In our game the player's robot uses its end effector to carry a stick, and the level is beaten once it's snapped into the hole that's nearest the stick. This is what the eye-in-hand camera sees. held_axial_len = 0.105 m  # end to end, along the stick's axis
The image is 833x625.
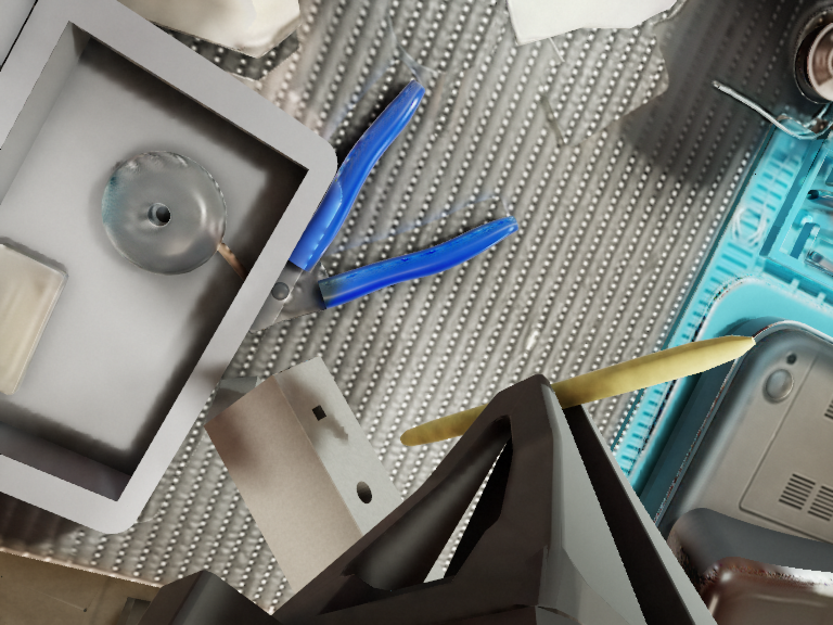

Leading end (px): (403, 439)
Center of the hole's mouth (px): (364, 492)
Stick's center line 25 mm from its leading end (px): (457, 424)
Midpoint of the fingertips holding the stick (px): (537, 393)
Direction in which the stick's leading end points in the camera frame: [-0.62, 0.33, 0.72]
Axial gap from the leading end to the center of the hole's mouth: 0.0244 m
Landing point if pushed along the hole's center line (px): (353, 466)
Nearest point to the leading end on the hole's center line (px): (416, 467)
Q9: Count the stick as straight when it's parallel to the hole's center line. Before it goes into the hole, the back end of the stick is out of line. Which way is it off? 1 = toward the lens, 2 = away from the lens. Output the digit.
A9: 1
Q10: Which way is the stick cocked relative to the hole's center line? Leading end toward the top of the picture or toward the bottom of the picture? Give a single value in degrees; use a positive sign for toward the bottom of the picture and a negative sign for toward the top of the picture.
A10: -7
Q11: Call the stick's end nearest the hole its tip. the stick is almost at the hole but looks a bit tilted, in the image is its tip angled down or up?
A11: its tip is angled up.
